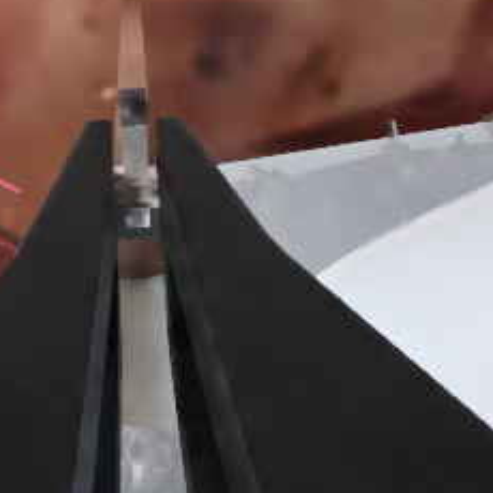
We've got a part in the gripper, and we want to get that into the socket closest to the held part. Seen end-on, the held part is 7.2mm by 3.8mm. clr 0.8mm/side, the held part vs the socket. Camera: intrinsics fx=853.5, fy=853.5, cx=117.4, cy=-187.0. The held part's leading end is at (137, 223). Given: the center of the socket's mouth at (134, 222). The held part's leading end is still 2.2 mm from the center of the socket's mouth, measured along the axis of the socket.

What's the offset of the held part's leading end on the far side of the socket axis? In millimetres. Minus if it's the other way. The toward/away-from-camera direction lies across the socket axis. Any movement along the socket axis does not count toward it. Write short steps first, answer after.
Leading end at (137, 223), socket at (134, 222)
Gap along the axis ≈ 2.2 mm
Pushed straight in, it lands at (138, 236)
Its miss has a component of 14.4 px to the near side
Scale that way ≈ 6.23 px/mm
Offset = 14.4 / 6.23 = 2.3 mm
Answer: -2.3

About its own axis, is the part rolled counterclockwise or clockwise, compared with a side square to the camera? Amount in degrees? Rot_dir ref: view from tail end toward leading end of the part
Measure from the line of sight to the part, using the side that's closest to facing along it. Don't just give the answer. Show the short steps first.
Across its leading end, its midline runs from (126, 223) to (149, 222)
Square to the camera, that would run from (126, 223) to (149, 222)
So it's rolled about 0°
Answer: 0 degrees

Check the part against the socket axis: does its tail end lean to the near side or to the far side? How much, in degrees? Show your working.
Leading end at (137, 223)
10 mm back along its center line: (135, 161)
If it were straight, that would be at (135, 162)
The difference has a component of 1.6 px to the far side
At about 5.96 px/mm, that's 1.6 / 5.96 = 0.3 mm
Its tail end leans asin(0.3 / 10) = 2° that way, so its leading end points to the near side
Answer: Far side, 2 degrees

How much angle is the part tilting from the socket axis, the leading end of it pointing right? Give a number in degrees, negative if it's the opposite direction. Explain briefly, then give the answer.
Leading end at (137, 223)
10 mm back along its center line: (135, 161)
If it were straight, that would be at (135, 162)
The difference has a component of 0.5 px left
At about 8.02 px/mm, that's 0.5 / 8.02 = 0.1 mm
Its tail end leans asin(0.1 / 10) = 1° that way, so its leading end points right
Answer: 1
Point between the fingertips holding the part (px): (135, 157)
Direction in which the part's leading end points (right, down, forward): [0.04, 0.94, 0.34]
